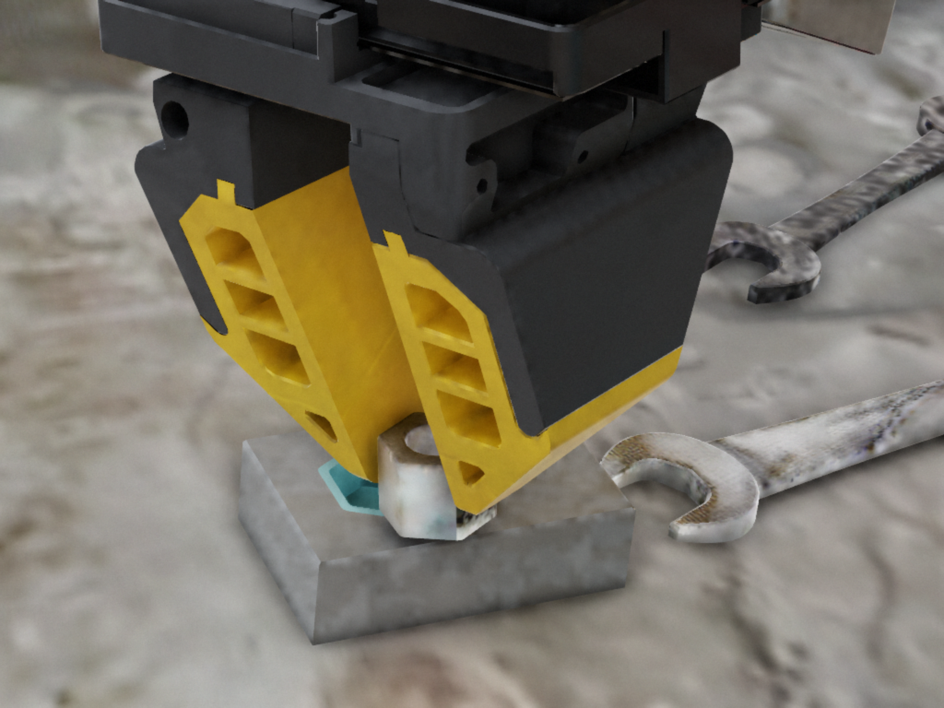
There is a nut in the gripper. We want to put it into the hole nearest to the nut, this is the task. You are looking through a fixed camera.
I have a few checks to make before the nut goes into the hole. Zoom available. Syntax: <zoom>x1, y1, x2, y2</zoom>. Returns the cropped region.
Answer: <zoom>240, 318, 630, 708</zoom>
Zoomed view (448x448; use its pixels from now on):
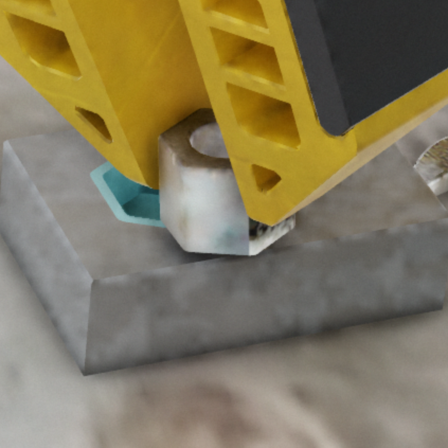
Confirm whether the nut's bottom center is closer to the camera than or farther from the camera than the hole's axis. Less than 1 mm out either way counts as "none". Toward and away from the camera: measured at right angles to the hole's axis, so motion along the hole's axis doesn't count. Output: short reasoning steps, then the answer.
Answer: Bottom at (227, 221), hole at (171, 185)
Gap along the axis ≈ 2.9 mm
Pushed straight in, it lands at (225, 237)
Its miss has a component of 46.4 px closer to the camera
Scale that way ≈ 3.94 px/mm
Offset = 46.4 / 3.94 = 11.8 mm
So: closer
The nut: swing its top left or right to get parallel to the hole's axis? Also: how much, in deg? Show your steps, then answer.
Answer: Bottom at (227, 221)
10 mm back along its center line: (226, 162)
If it were straight, that would be at (233, 164)
The difference has a component of 6.9 px left
At about 6.99 px/mm, that's 6.9 / 6.99 = 1.0 mm
Its top leans asin(1.0 / 10) = 6° that way, so its bottom points right
So: right, 6°
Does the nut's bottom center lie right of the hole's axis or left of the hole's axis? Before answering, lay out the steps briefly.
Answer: Bottom at (227, 221), hole at (171, 185)
Gap along the axis ≈ 2.9 mm
Pushed straight in, it lands at (225, 237)
Its miss has a component of 59.0 px right
Scale that way ≈ 6.84 px/mm
Offset = 59.0 / 6.84 = 8.6 mm
So: right
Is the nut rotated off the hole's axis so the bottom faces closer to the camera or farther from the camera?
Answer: closer
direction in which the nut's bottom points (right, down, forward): [0.00, 0.87, 0.49]
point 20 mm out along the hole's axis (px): (182, 72)
